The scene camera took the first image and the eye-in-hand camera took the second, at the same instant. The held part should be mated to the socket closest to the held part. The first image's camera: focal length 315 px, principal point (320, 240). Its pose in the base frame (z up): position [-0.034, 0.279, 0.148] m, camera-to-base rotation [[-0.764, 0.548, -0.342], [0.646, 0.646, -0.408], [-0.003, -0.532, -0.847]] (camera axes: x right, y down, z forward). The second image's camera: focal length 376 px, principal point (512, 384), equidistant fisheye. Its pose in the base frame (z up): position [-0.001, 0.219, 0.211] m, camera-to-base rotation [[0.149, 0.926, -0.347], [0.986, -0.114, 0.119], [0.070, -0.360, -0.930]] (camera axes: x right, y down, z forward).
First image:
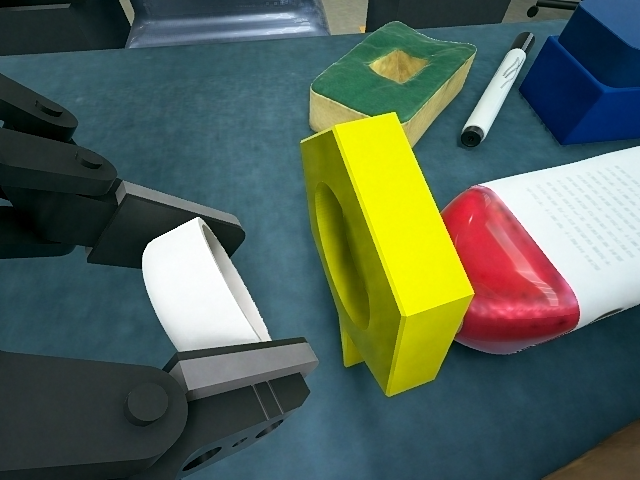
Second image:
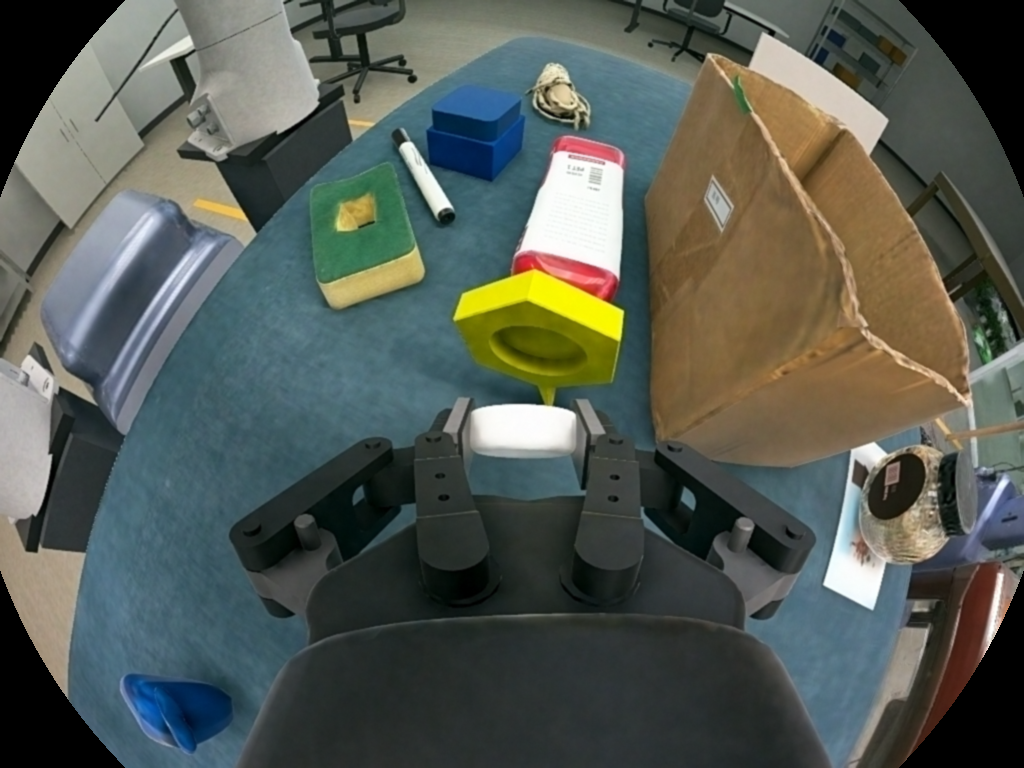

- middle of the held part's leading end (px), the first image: (238, 286)
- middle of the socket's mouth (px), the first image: (338, 256)
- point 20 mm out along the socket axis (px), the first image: (268, 276)
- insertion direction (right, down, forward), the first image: [0.95, -0.27, 0.17]
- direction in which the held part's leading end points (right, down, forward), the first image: [0.86, -0.47, 0.19]
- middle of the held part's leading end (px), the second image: (523, 416)
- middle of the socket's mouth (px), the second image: (537, 353)
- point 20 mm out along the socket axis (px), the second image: (527, 397)
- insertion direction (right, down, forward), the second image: [0.23, -0.90, 0.37]
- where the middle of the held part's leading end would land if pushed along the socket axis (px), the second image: (538, 353)
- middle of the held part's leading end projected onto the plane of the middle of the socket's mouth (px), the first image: (338, 256)
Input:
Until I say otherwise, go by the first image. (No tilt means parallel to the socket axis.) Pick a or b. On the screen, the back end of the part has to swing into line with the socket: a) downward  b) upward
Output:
b
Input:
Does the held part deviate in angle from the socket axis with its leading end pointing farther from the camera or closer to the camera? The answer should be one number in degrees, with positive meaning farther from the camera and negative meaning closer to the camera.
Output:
+1
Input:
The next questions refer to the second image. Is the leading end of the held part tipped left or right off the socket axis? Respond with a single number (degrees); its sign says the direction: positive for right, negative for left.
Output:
-12
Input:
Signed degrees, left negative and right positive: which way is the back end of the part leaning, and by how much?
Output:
+12°
